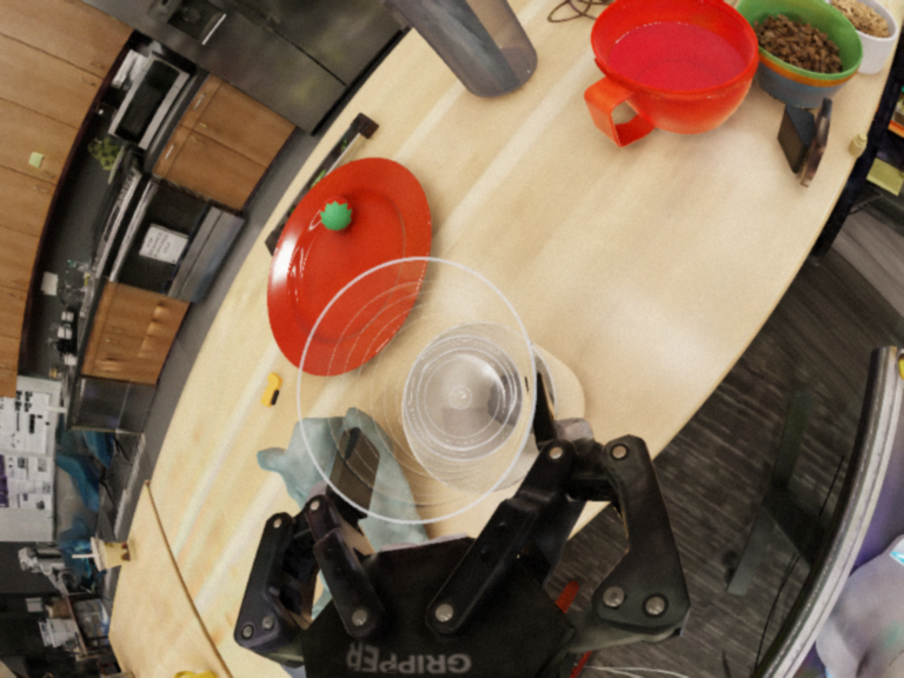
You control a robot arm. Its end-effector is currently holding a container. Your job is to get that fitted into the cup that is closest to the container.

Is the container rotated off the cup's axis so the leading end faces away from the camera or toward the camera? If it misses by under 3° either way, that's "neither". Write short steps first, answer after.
If it were straight, the container would be seen about 28° from end-on
It's seen about 20° from end-on
Its back end leans 28 - 20 = 8° toward the camera, so its leading end points away from the camera
So: away
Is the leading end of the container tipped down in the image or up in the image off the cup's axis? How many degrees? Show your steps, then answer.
Leading end at (463,398)
50 mm back along its center line: (418,390)
If it were straight, that would be at (402,395)
The difference has a component of 5.6 px up in the image
At about 2.57 px/mm, that's 5.6 / 2.57 = 2.2 mm
Its back end leans asin(2.2 / 50) = 3° that way, so its leading end points down in the image
So: 3° down
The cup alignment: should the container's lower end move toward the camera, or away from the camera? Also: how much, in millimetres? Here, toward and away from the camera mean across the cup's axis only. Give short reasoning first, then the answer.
Leading end at (463,398), cup at (472,406)
Gap along the axis ≈ 24.8 mm
Pushed straight in, it lands at (484,399)
Its miss has a component of 12.3 px toward the camera
Scale that way ≈ 1.62 px/mm
Offset = 12.3 / 1.62 = 7.6 mm
So: 7.6 mm away
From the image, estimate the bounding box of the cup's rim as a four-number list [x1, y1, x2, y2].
[404, 324, 554, 490]
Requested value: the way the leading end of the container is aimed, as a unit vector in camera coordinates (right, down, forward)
[0.37, 0.19, 0.91]
